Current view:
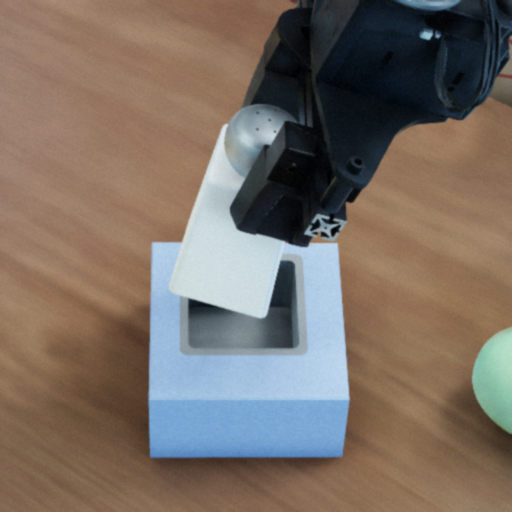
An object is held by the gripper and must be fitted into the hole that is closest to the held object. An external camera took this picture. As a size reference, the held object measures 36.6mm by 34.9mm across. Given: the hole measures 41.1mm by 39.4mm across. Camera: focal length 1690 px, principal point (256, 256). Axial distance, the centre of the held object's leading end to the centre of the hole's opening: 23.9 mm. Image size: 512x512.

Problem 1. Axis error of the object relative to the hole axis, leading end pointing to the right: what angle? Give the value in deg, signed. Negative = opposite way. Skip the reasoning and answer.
-10
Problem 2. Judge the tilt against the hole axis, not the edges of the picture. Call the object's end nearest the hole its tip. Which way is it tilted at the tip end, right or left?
left
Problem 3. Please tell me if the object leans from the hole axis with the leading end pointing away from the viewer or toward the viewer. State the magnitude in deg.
0°
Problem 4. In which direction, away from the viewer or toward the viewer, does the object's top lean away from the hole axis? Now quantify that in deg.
0°
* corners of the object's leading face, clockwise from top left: (189, 218), (283, 245), (264, 321), (166, 293)
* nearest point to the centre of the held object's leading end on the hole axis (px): (244, 260)
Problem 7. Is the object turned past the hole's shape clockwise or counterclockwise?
clockwise
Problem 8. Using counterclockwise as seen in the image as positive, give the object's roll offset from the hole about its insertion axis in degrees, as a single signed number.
-13
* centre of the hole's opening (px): (242, 303)
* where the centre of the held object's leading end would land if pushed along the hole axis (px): (225, 312)
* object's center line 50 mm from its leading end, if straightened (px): (229, 170)
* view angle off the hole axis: 39°
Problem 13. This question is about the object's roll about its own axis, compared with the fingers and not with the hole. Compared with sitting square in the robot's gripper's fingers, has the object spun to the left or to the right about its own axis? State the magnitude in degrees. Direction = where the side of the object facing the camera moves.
left, 12°
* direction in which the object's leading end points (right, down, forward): [-0.20, 0.64, 0.74]
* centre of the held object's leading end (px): (226, 269)
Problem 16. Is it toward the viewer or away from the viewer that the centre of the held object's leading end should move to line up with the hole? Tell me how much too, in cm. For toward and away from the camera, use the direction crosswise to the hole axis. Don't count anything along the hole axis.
away, 0.43 cm
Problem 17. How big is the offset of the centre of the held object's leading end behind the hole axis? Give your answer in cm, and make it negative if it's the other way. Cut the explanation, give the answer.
-0.43
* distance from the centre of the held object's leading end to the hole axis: 0.76 cm
